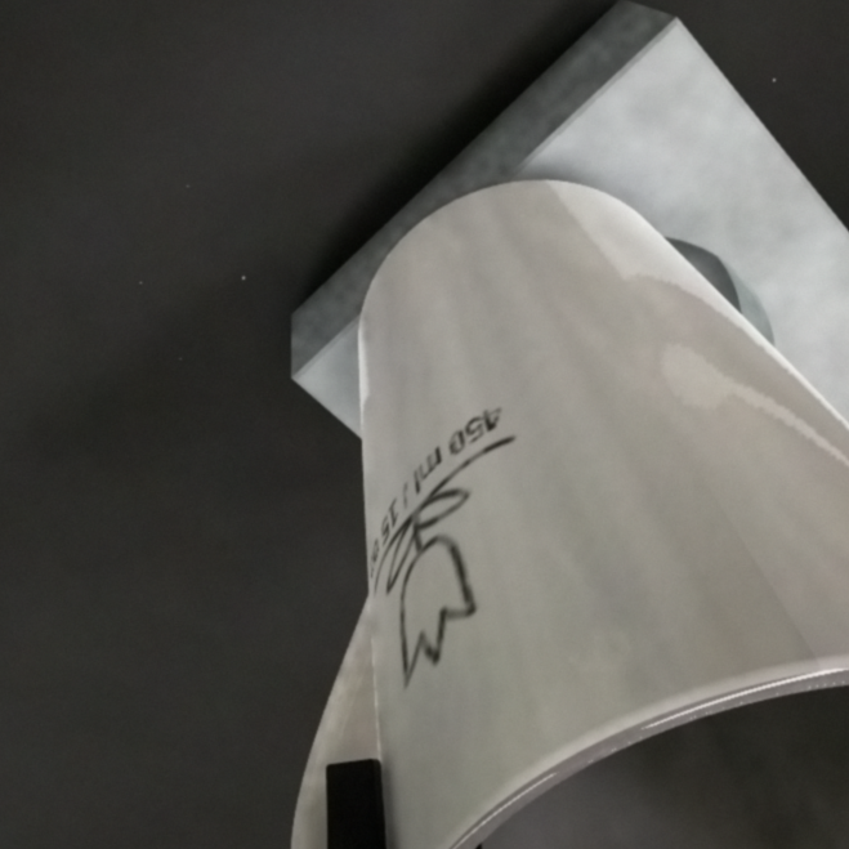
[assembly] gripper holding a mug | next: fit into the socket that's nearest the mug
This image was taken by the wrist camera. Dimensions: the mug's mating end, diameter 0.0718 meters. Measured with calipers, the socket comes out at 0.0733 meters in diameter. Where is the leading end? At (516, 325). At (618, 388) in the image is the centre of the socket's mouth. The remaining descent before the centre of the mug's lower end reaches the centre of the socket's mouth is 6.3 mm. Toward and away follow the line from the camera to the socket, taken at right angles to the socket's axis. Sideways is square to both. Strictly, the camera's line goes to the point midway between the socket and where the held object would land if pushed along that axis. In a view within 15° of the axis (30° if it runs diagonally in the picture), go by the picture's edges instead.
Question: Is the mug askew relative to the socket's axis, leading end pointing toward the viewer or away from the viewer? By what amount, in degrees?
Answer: 9 degrees toward

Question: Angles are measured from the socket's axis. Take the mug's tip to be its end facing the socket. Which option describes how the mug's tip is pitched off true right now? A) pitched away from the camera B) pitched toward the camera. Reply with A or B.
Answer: B

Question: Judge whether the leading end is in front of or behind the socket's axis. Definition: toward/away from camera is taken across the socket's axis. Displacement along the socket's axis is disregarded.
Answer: in front

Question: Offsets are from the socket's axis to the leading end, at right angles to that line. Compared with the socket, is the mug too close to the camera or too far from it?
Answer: Too close

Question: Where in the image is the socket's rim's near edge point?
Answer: (544, 260)

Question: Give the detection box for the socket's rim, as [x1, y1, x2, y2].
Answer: [459, 234, 774, 522]

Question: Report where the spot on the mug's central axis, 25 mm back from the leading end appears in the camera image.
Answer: (545, 392)

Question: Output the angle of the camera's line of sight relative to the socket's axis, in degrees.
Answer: 31

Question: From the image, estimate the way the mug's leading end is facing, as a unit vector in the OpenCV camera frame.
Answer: [-0.11, -0.55, 0.83]

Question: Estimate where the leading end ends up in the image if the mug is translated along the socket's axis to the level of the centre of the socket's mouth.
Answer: (511, 314)

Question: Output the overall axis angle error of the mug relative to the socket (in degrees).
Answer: 10
